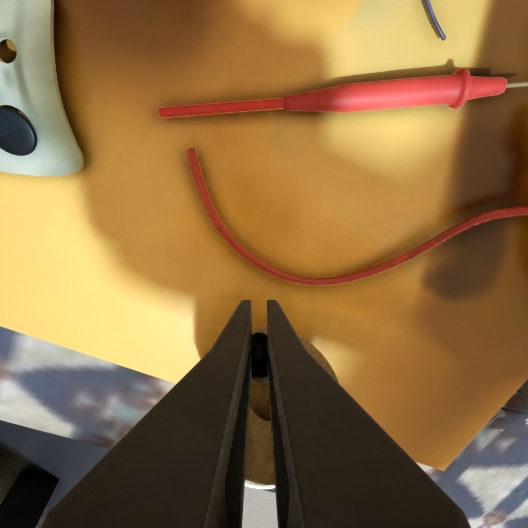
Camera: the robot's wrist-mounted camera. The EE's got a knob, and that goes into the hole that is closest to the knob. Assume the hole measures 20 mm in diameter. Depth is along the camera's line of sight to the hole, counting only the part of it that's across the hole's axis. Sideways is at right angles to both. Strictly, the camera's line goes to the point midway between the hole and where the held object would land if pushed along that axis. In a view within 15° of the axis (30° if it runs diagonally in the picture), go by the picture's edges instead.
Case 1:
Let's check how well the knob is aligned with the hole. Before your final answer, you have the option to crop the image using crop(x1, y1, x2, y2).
crop(150, 300, 320, 470)
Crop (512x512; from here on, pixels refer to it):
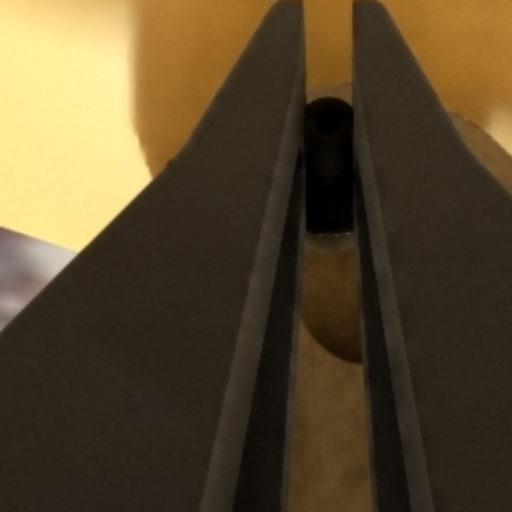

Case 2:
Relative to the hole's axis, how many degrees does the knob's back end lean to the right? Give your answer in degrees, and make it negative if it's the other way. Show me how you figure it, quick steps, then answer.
Leading end at (331, 213)
20 mm back along its center line: (328, 126)
If it were straight, that would be at (359, 148)
The difference has a component of 38.5 px to the left
At about 9.48 px/mm, that's 38.5 / 9.48 = 4.1 mm
Its back end leans asin(4.1 / 20) = 12° that way, so its leading end points to the right
So: -12

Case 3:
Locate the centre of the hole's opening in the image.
(365, 286)

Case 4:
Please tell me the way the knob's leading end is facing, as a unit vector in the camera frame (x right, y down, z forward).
[0.01, 0.70, 0.72]

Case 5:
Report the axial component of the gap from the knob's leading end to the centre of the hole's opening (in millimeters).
22.7 mm

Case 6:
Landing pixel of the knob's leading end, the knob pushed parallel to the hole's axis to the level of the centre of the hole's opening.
(306, 270)
